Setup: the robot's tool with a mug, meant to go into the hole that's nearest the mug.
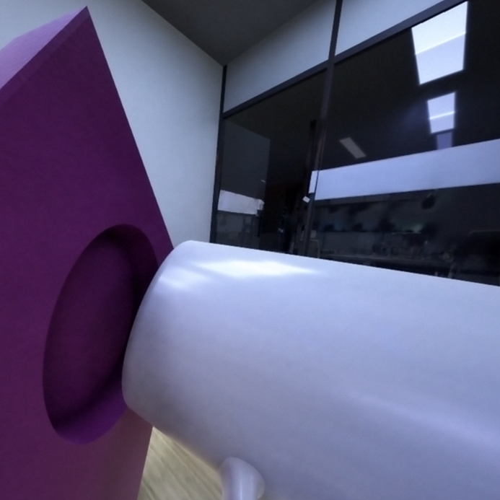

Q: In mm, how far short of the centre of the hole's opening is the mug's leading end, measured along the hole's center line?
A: 9 mm
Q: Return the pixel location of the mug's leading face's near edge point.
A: (133, 309)
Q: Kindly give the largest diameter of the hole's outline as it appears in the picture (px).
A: 227 px
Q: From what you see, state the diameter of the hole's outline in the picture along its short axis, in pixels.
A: 105 px
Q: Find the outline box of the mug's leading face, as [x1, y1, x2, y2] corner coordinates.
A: [118, 241, 194, 400]
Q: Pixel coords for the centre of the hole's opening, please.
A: (125, 324)
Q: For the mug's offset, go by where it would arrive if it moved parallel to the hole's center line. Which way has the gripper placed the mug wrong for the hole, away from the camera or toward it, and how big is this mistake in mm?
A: Away from the camera, 17 mm.
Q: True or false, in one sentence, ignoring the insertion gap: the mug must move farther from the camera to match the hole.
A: False, it must not move farther from the camera.
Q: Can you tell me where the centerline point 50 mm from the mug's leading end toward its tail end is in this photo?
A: (302, 374)
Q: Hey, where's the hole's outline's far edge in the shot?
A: (156, 328)
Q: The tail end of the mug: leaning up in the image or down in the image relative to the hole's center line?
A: down
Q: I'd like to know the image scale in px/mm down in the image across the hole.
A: 2.8
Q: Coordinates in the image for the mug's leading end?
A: (165, 318)
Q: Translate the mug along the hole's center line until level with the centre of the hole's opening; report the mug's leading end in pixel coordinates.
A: (145, 314)
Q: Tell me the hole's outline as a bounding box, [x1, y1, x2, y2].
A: [42, 224, 160, 444]
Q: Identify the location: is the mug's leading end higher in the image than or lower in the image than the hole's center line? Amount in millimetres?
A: higher, 5 mm
